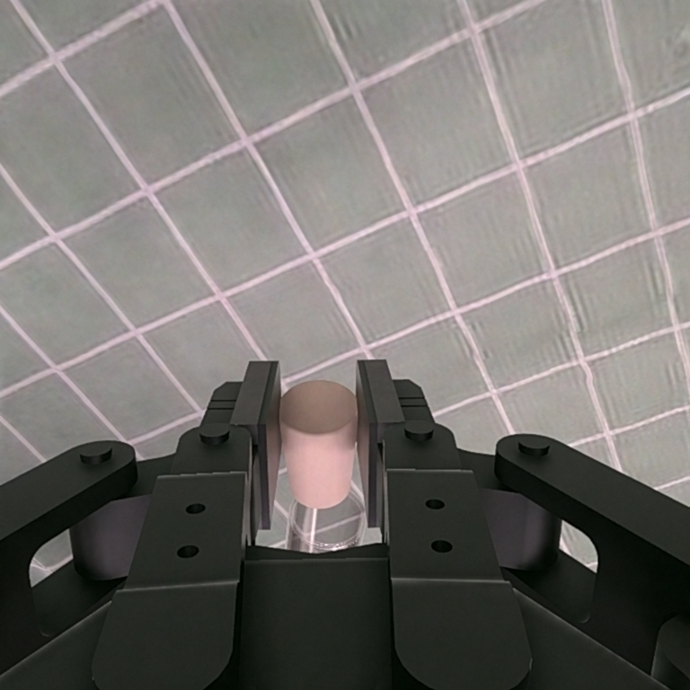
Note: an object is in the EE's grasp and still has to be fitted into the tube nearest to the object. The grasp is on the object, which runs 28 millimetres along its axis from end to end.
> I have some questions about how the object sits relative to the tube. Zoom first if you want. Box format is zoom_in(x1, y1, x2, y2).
zoom_in(220, 370, 420, 570)
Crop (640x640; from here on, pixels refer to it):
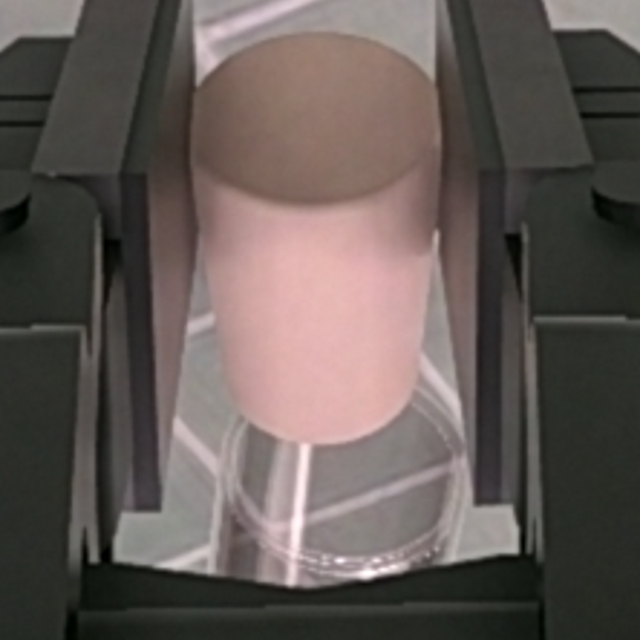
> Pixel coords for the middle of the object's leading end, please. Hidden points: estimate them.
[321, 370]
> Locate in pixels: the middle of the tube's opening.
[346, 460]
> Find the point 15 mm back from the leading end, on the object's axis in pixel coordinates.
[318, 239]
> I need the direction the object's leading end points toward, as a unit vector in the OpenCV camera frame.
[-0.01, 0.78, 0.62]
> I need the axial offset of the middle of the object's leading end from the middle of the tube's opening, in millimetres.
1.2
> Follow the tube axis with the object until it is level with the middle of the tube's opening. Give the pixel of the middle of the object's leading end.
[319, 380]
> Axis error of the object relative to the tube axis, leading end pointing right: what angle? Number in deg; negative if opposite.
7
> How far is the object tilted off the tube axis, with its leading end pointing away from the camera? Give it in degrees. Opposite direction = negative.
2
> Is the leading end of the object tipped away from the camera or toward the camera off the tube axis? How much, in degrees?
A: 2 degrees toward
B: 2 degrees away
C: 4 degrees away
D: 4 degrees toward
B
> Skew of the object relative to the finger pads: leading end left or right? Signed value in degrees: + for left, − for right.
0
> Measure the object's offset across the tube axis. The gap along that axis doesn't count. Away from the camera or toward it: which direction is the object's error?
Away from the camera.
